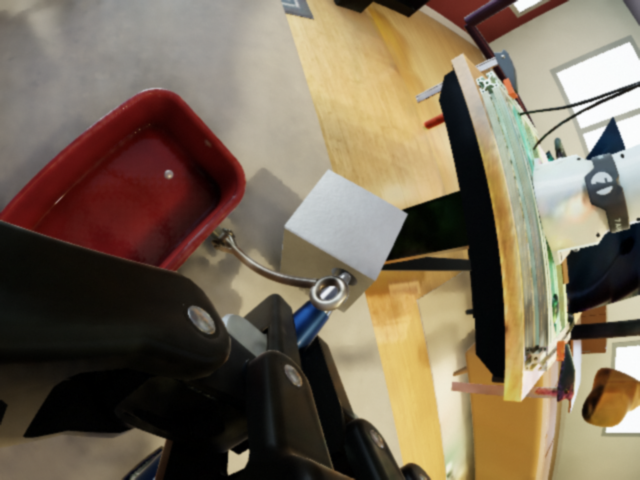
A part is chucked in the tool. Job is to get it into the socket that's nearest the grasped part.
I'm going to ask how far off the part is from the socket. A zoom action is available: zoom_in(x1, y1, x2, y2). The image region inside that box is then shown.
zoom_in(270, 210, 420, 360)
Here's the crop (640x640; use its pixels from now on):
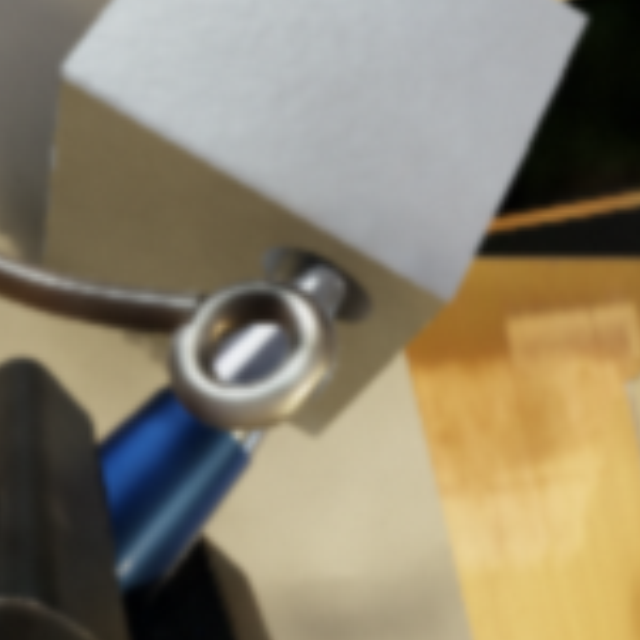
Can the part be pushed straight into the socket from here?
No. Tilt the part's back end 10 deg to the right and 3 deg nearer to the camera, pivoting on its leading end. Move the part 0.7 mm to the left and 7.8 mm further from the camera. Then push it straight in.
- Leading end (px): [331, 277]
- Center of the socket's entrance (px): [316, 285]
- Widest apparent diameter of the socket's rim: 124 px
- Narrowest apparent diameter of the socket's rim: 52 px
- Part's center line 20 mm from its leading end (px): [162, 476]
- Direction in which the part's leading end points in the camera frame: [0.63, -0.67, 0.39]
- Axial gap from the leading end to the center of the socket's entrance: 2.4 mm
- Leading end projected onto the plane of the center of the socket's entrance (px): [345, 252]
